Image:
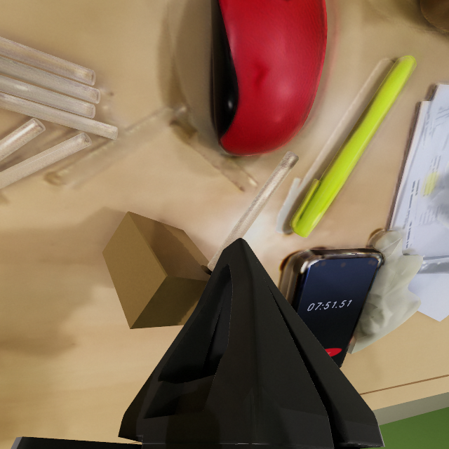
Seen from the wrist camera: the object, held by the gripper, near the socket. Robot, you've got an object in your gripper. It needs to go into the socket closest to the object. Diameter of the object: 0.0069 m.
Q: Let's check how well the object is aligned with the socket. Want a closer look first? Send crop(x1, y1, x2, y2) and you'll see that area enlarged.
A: crop(170, 200, 270, 300)
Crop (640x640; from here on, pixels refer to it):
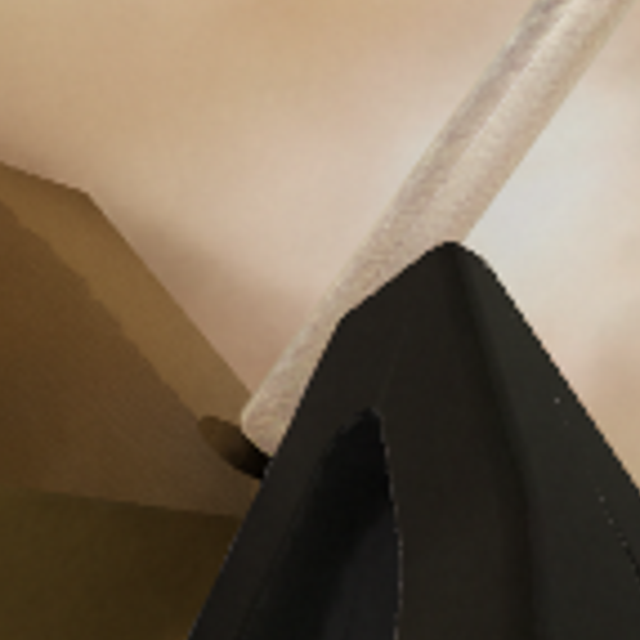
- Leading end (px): [269, 441]
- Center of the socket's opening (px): [239, 448]
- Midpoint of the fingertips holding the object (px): [412, 288]
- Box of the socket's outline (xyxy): [198, 415, 280, 483]
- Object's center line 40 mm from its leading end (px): [548, 51]
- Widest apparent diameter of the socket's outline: 99 px
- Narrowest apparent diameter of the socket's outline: 36 px
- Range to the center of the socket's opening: 12.9 cm
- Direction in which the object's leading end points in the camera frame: [-0.57, 0.81, 0.14]
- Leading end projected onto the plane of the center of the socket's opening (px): [250, 467]
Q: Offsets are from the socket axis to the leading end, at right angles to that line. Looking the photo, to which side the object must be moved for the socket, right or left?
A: Left
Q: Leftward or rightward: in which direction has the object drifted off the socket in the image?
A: Rightward
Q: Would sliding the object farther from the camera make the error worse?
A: No
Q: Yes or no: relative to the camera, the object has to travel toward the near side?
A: No
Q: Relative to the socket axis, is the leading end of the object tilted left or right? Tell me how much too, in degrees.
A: Right, 1°
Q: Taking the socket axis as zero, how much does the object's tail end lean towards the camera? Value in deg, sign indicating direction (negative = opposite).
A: -1
